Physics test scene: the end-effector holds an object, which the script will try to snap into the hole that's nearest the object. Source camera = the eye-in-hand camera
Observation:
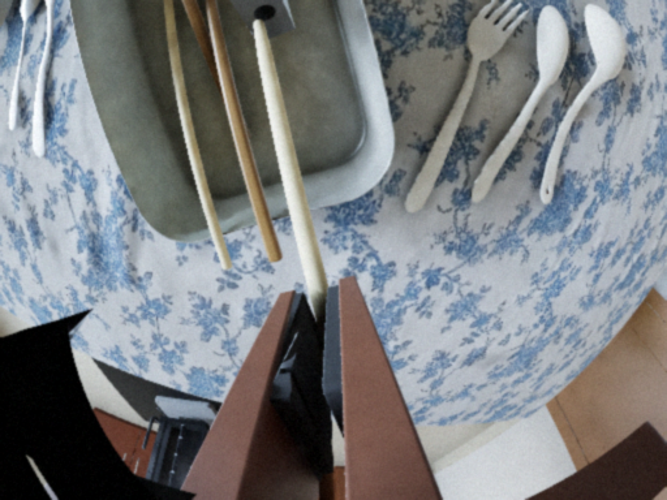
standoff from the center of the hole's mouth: 1.0 mm
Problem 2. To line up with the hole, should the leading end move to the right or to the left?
right
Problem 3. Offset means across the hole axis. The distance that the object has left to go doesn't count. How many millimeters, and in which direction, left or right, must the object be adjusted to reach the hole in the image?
2.9 mm, right
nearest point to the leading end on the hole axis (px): [265, 14]
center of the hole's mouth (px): [264, 12]
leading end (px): [258, 22]
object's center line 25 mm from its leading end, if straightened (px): [267, 68]
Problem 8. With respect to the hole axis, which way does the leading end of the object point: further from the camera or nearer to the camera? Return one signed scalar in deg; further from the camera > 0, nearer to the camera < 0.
0.0
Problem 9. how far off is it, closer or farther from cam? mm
farther, 3.1 mm
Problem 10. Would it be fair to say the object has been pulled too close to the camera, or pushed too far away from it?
pushed
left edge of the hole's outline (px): [253, 15]
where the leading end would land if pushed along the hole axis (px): [258, 20]
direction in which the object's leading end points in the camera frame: [-0.24, -0.97, 0.04]
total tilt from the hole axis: 0.3°
